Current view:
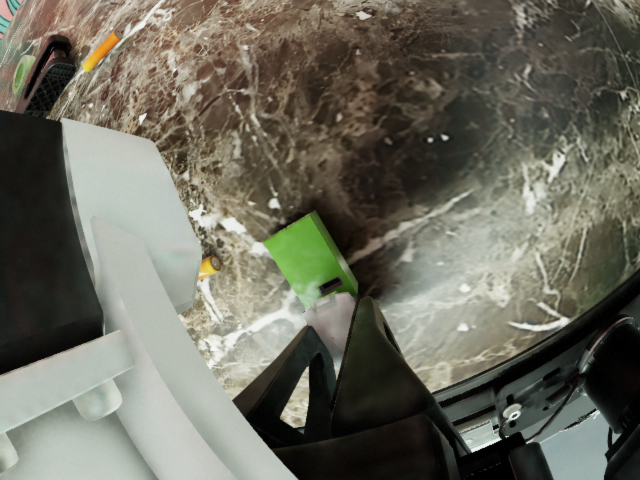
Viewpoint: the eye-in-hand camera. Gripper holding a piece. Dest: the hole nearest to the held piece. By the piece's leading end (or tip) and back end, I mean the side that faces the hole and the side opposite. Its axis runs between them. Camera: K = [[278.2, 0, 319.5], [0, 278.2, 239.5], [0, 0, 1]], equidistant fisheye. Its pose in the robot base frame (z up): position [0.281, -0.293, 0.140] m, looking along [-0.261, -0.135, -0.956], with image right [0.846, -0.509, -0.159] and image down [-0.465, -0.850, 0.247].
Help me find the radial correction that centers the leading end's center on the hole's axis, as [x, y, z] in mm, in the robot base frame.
[2.1, 2.2, 0.0]

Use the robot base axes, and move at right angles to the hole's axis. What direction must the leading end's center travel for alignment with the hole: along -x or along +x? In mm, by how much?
+x, 2 mm

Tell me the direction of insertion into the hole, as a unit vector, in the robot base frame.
[0.00, 0.00, -1.00]

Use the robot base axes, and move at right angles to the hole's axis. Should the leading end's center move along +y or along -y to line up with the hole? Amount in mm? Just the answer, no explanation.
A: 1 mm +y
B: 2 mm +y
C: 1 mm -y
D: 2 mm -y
B

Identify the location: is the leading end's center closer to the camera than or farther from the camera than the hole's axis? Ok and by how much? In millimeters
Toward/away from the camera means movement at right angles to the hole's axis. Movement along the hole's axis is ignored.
farther, 3 mm

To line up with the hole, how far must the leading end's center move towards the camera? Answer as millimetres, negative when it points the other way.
3

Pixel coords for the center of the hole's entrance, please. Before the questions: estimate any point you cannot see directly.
(330, 285)

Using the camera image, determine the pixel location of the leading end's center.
(327, 296)

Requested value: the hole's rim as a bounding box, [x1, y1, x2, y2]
[318, 277, 342, 294]

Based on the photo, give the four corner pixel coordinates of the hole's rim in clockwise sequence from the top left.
(318, 286), (338, 277), (342, 284), (322, 294)

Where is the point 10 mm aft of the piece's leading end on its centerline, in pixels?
(324, 305)

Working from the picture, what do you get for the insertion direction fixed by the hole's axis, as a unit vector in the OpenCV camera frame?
[0.16, -0.25, 0.96]

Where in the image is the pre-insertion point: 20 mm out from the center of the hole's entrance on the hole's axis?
(324, 304)

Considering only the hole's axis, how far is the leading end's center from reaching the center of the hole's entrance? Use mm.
6 mm

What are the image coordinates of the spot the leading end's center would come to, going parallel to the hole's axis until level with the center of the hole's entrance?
(329, 291)
